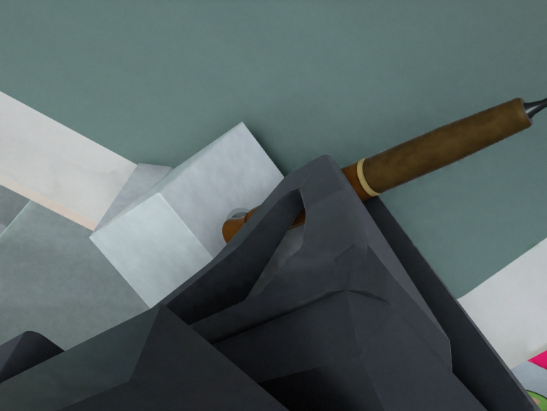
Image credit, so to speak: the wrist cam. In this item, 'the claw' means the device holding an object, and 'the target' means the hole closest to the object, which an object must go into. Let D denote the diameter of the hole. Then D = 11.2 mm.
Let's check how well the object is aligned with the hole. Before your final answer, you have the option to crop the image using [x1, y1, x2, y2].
[160, 200, 280, 320]
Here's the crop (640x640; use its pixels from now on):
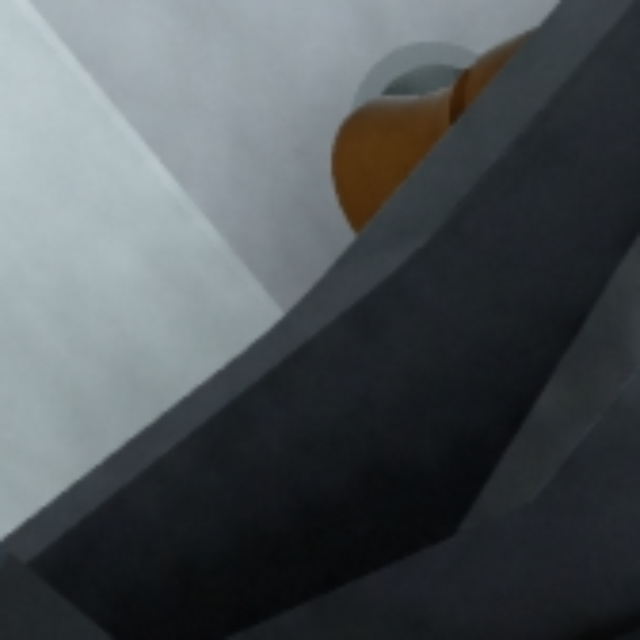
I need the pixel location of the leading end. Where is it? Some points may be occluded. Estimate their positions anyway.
[390, 187]
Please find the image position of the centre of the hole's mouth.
[450, 158]
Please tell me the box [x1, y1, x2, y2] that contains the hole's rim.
[367, 64, 529, 254]
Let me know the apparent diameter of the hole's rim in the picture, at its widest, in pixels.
195 px
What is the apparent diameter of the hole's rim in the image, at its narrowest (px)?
154 px
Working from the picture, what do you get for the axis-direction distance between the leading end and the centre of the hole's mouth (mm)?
4.7 mm
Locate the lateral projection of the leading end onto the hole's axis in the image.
[497, 138]
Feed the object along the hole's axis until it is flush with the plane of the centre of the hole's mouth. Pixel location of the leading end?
[344, 207]
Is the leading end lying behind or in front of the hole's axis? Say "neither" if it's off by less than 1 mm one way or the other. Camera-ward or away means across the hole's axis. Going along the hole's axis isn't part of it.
In front
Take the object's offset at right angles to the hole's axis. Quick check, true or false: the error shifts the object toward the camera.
True
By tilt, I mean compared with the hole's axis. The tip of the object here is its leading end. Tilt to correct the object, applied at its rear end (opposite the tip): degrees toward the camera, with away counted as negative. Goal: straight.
11.9°
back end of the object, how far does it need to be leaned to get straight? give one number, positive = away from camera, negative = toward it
-11.9°
